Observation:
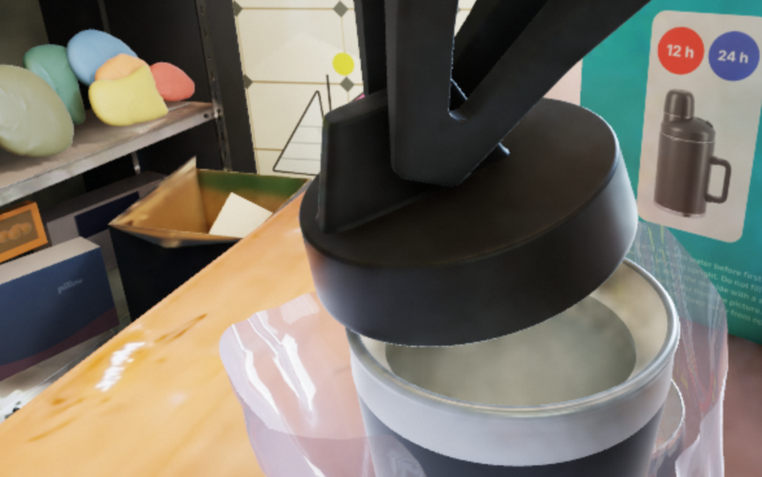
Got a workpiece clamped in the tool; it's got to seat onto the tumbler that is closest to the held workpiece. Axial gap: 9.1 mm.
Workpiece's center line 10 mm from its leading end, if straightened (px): [471, 189]
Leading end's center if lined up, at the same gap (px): [509, 262]
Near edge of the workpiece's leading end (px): [473, 344]
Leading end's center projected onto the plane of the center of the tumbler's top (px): [472, 264]
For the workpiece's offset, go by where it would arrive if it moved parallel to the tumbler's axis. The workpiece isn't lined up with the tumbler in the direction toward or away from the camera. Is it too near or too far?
Too far
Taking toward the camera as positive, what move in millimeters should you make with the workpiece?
15.4 mm
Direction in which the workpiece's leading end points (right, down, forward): [0.22, 0.84, 0.49]
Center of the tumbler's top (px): [509, 299]
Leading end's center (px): [471, 229]
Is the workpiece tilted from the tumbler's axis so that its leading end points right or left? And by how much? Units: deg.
Right, 12°
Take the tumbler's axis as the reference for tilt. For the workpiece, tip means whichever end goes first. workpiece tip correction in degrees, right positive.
-12
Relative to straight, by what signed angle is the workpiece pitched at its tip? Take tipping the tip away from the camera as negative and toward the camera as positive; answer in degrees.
-9°
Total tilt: 14°
